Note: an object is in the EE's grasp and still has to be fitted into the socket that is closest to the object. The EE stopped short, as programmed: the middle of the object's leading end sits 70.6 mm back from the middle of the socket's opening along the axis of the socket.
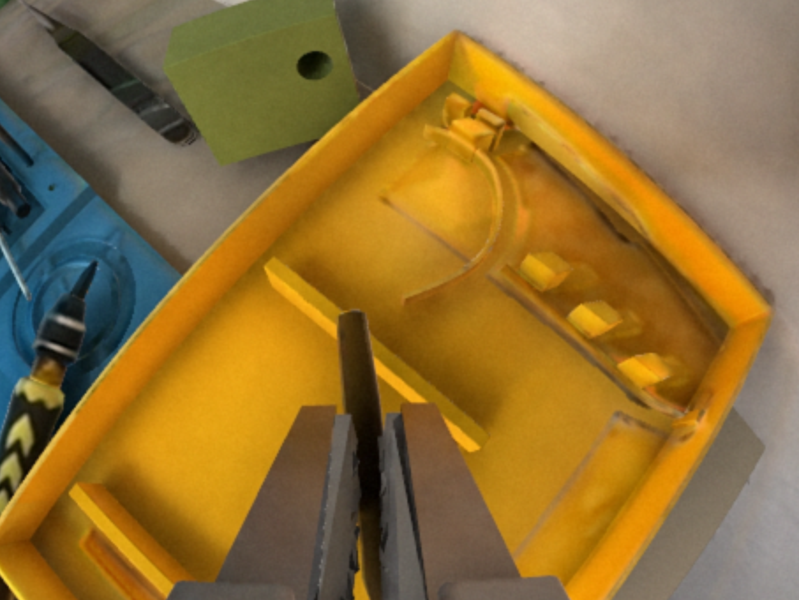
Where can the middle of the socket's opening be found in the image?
[314, 65]
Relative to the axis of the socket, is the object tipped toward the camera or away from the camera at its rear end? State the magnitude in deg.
11° away
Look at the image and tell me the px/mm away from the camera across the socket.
3.4
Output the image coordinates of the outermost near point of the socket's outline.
[312, 51]
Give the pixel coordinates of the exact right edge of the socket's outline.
[333, 63]
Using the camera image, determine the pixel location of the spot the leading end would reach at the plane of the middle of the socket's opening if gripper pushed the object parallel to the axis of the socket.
[314, 59]
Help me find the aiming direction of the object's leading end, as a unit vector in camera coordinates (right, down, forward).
[-0.12, -0.98, 0.17]
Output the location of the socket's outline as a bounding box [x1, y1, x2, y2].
[296, 51, 333, 80]
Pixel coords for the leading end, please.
[350, 314]
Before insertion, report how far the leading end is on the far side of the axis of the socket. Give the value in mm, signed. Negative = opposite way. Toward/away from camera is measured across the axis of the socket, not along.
-2
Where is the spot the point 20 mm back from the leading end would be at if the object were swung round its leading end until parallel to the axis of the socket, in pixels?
[368, 442]
